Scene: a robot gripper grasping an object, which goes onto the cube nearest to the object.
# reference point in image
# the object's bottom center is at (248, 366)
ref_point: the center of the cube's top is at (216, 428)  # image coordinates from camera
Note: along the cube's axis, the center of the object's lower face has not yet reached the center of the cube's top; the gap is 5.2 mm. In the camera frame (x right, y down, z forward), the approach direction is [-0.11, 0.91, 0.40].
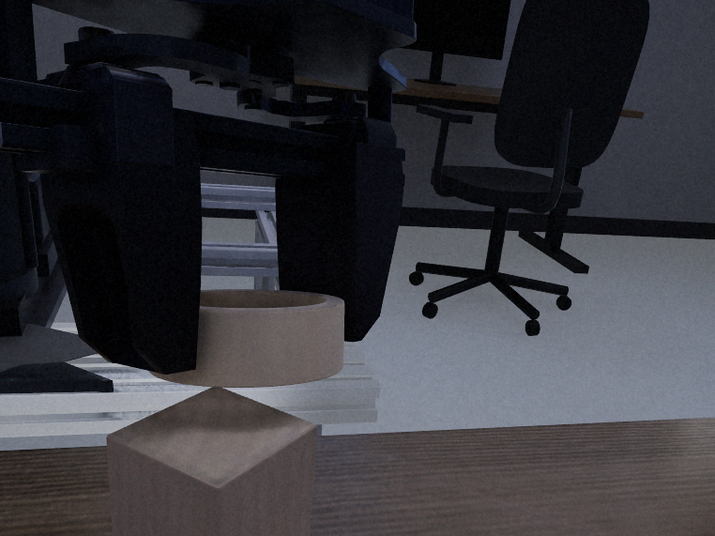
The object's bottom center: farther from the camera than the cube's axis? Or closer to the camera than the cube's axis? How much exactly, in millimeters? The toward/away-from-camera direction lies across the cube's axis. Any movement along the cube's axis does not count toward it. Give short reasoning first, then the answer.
Bottom at (248, 366), cube at (216, 428)
Gap along the axis ≈ 5.2 mm
Pushed straight on, it lands at (248, 387)
Its miss has a component of 41.1 px farther from the camera
Scale that way ≈ 2.25 px/mm
Offset = 41.1 / 2.25 = 18.3 mm
Answer: Farther, 18.3 mm
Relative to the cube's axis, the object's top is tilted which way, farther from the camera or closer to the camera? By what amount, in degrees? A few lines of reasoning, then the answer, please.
If it were straight, the object would be seen about 65° from end-on
It's seen about 78° from end-on
Its top leans 78 - 65 = 13° farther from the camera, so its bottom points closer to the camera
Answer: Farther, 13 degrees
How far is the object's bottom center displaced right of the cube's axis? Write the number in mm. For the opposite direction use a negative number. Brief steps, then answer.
Bottom at (248, 366), cube at (216, 428)
Gap along the axis ≈ 5.2 mm
Pushed straight on, it lands at (248, 387)
Its miss has a component of 31.0 px right
Scale that way ≈ 4.86 px/mm
Offset = 31.0 / 4.86 = 6.4 mm
Answer: 6.4
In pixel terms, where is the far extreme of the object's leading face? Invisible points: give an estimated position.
(247, 349)
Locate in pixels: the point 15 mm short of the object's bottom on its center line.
(248, 298)
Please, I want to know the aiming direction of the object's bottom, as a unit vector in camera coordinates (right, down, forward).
[-0.03, 0.98, 0.19]
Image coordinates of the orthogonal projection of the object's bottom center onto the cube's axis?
(216, 405)
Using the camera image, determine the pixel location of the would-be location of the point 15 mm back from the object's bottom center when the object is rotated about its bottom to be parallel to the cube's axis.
(250, 302)
